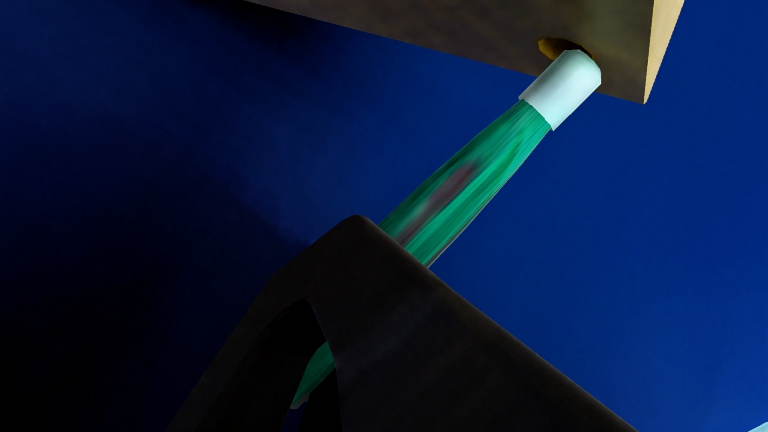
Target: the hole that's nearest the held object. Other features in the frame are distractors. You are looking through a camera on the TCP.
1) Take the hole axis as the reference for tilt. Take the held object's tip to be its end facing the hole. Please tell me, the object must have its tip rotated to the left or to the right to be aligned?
To the left.
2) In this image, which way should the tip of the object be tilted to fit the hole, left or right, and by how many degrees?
Left, 24 degrees
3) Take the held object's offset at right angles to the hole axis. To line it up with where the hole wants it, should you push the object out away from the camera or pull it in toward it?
Push out
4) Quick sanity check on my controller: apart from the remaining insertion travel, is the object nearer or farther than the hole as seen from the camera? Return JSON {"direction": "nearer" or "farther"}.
{"direction": "nearer"}
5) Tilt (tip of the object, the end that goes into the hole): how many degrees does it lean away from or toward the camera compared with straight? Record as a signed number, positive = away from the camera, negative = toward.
-10°
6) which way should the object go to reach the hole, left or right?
left
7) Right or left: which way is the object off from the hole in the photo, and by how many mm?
Right, 2.9 mm
